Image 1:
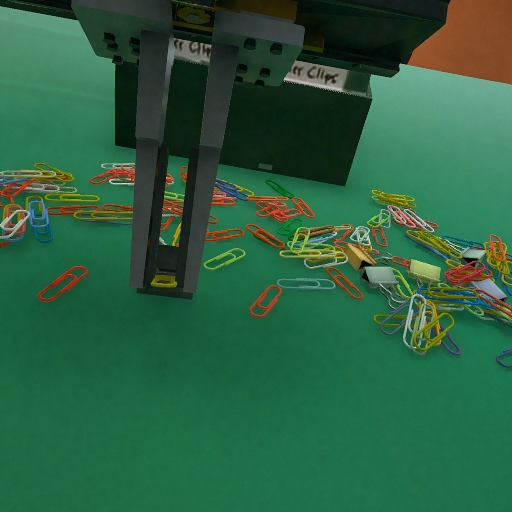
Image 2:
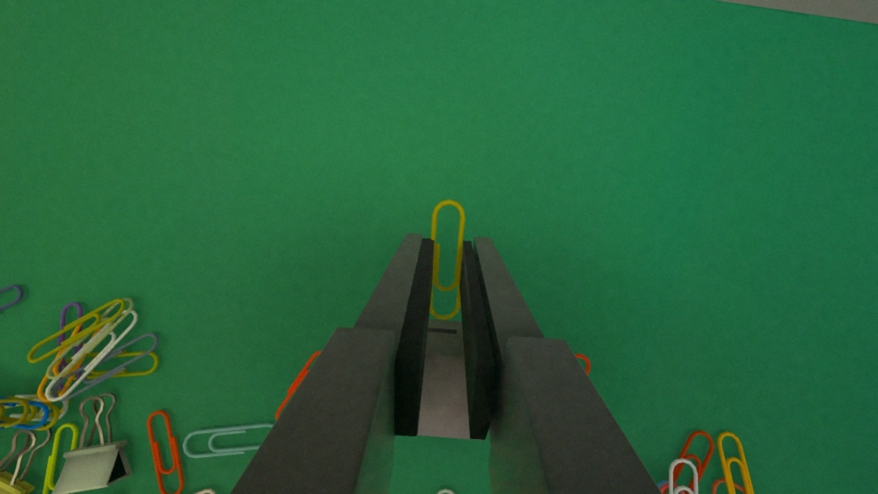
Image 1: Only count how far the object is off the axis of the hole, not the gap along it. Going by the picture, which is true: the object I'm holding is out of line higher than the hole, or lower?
lower
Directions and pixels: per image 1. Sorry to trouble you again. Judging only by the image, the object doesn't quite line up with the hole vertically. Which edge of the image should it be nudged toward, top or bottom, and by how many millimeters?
Top, 2 mm
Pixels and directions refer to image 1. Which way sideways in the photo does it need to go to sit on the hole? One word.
right
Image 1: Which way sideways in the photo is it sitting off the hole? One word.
left
